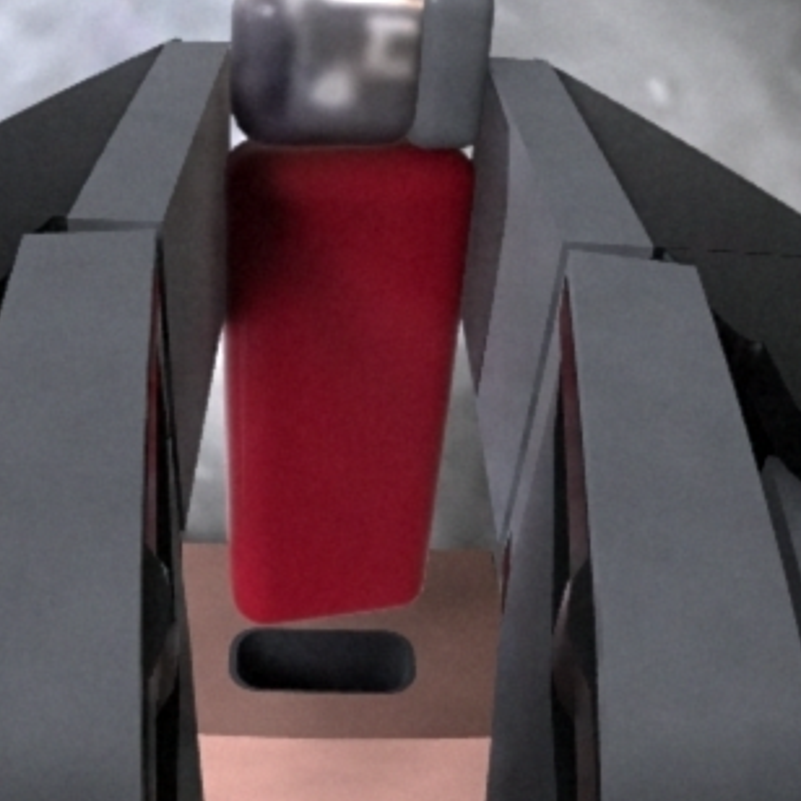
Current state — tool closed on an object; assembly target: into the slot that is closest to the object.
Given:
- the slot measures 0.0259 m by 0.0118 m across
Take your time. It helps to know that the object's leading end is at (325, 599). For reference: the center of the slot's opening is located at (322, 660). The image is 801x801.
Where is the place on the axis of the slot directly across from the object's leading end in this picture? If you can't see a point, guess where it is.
(326, 565)
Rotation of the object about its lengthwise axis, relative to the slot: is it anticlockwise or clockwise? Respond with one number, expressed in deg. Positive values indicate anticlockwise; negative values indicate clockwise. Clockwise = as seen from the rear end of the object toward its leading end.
12
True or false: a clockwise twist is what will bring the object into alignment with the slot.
True
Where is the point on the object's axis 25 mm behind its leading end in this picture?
(335, 449)
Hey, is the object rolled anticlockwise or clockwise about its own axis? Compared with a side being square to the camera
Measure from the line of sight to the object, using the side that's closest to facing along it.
Anticlockwise
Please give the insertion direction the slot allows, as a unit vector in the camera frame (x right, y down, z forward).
[-0.06, 0.87, 0.49]
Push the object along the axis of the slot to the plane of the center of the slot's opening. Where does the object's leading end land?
(321, 693)
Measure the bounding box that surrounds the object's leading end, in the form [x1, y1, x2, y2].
[237, 568, 413, 632]
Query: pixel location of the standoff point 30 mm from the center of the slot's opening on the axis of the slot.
(328, 515)
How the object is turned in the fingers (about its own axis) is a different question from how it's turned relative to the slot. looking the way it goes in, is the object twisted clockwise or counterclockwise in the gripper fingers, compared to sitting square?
counterclockwise
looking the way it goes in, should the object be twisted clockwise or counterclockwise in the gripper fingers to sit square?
clockwise
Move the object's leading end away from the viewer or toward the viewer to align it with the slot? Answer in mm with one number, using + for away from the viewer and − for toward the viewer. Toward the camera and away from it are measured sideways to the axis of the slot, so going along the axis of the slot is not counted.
6
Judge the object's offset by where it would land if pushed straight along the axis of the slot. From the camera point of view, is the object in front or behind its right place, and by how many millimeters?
In front, 6 mm
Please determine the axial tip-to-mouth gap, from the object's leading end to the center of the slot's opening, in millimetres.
21
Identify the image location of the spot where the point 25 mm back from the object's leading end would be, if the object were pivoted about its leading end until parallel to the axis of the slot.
(332, 451)
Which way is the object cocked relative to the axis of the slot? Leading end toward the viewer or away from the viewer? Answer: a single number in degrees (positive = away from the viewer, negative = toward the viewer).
-1
